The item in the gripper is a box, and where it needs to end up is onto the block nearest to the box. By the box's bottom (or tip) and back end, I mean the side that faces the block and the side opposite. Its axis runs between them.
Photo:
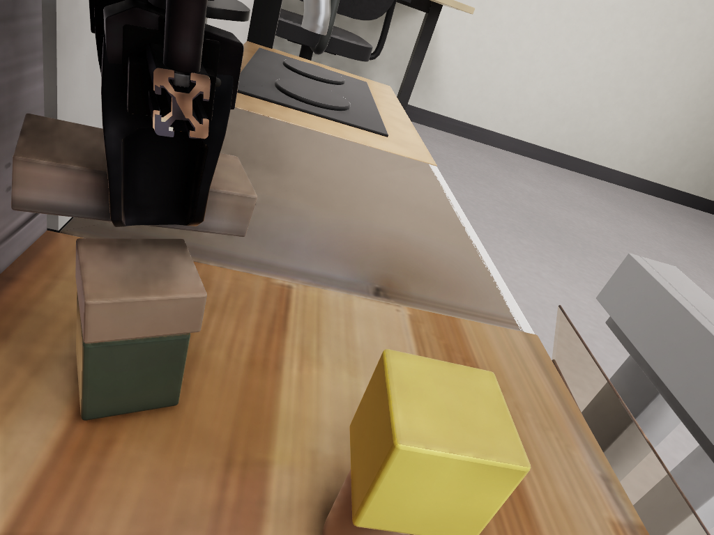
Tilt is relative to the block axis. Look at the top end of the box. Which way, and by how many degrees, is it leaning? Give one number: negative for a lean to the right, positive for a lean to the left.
-4°
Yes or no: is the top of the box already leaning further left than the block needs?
no
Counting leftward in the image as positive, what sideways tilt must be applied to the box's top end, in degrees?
4°
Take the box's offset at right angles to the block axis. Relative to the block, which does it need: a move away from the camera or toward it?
toward
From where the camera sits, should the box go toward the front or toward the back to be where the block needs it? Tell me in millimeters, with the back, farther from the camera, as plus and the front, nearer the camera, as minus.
-20.4 mm
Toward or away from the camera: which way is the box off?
Away from the camera
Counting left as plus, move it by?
-2.1 mm
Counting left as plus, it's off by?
2.1 mm
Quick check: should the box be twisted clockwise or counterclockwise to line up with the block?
counterclockwise
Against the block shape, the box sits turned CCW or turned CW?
CW
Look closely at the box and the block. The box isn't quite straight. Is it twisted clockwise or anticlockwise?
clockwise
